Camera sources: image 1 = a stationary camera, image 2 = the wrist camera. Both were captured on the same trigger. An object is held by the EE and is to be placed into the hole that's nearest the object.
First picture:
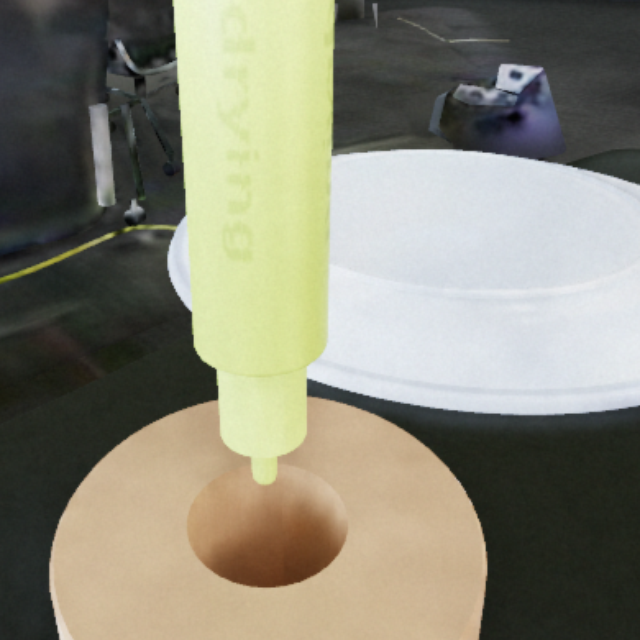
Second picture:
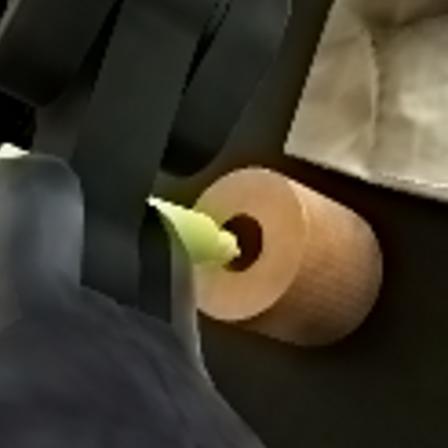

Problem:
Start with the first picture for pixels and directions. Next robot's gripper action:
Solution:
Tilt the object's tail end 2° toward the viewer, pivoting on its leading end. Move the object 4 mm toward the viewer. Then slide it straight in.
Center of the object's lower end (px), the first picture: [265, 482]
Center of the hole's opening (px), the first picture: [267, 518]
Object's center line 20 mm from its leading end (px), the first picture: [260, 326]
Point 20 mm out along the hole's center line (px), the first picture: [262, 364]
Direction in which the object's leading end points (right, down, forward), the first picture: [0.02, 0.93, 0.37]
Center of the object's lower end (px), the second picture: [238, 253]
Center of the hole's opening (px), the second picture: [238, 243]
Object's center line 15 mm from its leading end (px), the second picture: [206, 242]
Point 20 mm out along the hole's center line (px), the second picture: [195, 226]
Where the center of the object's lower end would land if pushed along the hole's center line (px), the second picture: [241, 254]
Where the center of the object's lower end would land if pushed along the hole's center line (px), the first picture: [265, 493]
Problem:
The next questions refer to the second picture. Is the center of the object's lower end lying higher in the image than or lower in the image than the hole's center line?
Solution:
Lower
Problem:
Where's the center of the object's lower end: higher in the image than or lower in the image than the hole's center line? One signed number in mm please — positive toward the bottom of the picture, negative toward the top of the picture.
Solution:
3
